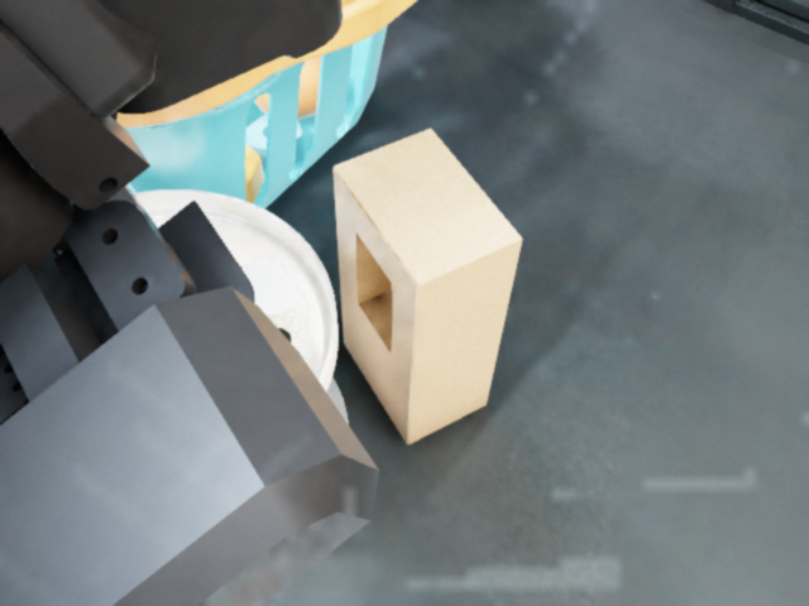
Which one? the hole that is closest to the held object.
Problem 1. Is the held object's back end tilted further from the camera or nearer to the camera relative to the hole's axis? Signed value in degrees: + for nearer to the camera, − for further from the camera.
+6

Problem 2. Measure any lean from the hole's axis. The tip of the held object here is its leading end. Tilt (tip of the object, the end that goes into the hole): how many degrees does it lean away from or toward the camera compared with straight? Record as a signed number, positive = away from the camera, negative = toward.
6°

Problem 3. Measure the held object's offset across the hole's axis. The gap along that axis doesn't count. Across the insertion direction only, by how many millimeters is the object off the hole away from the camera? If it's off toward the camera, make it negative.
+2 mm

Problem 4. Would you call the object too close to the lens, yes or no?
No

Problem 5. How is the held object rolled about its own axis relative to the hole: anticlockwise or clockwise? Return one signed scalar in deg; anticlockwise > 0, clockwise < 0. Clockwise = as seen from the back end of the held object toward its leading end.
+6

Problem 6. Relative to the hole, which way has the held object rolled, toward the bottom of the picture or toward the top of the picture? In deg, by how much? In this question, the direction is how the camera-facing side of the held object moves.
up, 6°

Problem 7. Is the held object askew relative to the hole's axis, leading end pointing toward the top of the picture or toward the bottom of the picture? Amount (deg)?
down, 3°

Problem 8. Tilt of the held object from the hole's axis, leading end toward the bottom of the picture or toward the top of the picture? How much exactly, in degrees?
down, 3°

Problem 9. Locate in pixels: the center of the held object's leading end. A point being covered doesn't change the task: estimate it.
[295, 319]

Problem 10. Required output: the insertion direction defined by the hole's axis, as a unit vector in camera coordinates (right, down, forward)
[0.87, -0.40, 0.30]

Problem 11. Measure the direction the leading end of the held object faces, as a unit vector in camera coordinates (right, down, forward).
[0.86, -0.33, 0.39]

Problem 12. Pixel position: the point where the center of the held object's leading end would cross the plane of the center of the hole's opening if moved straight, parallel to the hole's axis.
[368, 286]

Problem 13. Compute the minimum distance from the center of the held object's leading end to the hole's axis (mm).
4 mm
